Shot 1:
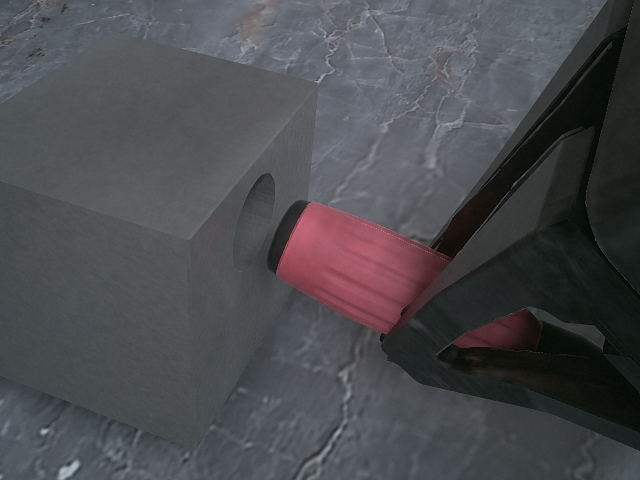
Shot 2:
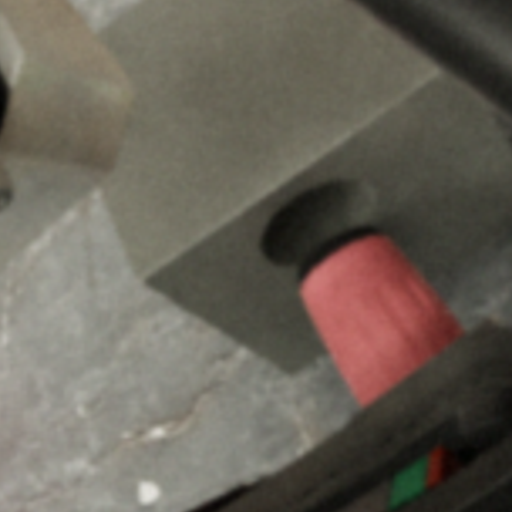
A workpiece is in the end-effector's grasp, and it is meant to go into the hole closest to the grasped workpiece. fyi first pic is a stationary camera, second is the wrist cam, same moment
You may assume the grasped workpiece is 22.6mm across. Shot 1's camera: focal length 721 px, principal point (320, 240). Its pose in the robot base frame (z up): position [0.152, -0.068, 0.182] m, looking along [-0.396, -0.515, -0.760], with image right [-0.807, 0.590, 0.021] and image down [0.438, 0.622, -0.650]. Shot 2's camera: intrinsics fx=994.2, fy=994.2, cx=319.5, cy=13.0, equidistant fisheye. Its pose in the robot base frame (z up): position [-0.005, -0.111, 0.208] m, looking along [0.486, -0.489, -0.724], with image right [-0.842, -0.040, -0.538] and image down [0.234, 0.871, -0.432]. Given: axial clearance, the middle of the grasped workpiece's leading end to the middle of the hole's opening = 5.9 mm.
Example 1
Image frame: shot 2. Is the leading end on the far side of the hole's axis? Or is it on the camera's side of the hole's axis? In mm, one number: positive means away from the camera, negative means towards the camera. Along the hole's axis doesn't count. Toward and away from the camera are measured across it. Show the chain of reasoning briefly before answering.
Shot 2: leading end at (333, 248), hole at (319, 224)
Shot 1: leading end at (277, 231), hole at (255, 222)
Let g be the gap along the axis, d the offset away from shot 2's camera, and s the offset to the right in shot 2
s ≈ 0.0 mm
In shot 2 it looks 5.2 mm out along the axis: 0.85 g + 0.53 d = 5.2
In shot 1 it looks 0.3 mm across the axis (down is positive): 0.85 d - 0.53 s = 0.3
Solving: g = 5.9 mm, d = 0.4 mm
Answer: 0.4
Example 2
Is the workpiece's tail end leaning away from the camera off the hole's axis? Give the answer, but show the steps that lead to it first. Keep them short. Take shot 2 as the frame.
If it were straight, the workpiece would be seen about 59° from end-on
It's seen about 71° from end-on
Its tail end leans 71 - 59 = 12° away from the camera, so its leading end points towards the camera
Answer: yes
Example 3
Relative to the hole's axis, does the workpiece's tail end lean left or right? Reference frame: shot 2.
right
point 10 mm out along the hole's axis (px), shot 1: (294, 234)
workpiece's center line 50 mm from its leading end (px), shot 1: (474, 323)
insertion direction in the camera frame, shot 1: [-0.94, -0.28, 0.21]
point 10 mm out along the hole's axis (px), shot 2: (342, 263)
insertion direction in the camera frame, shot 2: [-0.43, -0.60, 0.68]
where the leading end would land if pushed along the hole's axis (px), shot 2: (319, 225)
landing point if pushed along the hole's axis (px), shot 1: (254, 224)
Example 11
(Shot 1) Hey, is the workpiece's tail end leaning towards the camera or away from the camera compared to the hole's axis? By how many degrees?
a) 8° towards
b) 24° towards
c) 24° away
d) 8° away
d
